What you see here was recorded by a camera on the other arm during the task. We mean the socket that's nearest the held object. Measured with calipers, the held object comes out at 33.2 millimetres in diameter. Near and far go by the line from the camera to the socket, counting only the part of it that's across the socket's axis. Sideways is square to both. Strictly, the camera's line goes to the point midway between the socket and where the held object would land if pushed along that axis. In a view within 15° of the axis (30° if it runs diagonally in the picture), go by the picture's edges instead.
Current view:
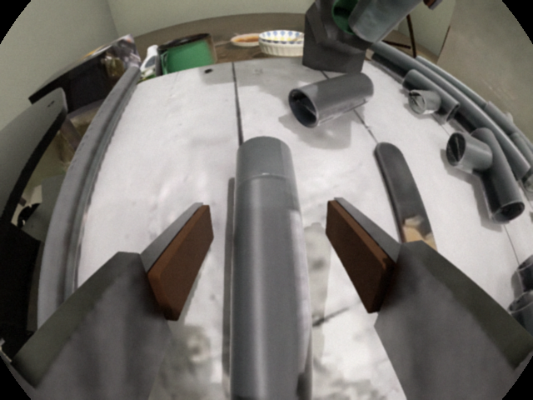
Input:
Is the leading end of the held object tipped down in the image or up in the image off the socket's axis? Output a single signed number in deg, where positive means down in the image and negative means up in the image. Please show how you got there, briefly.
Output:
Leading end at [366, 26]
30 mm back along its center line: [383, 6]
If it were straight, that would be at [386, 19]
The difference has a component of 13.7 px up in the image
At about 1.38 px/mm, that's 13.7 / 1.38 = 9.9 mm
Its tail end leans asin(9.9 / 30) = 19° that way, so its leading end points down in the image
Final answer: +19
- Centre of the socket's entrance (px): [352, 15]
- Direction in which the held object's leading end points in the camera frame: [-0.02, -0.15, 0.99]
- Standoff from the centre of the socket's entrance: 10.5 mm
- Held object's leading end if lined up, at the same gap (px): [358, 12]
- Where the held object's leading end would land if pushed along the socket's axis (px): [361, 28]
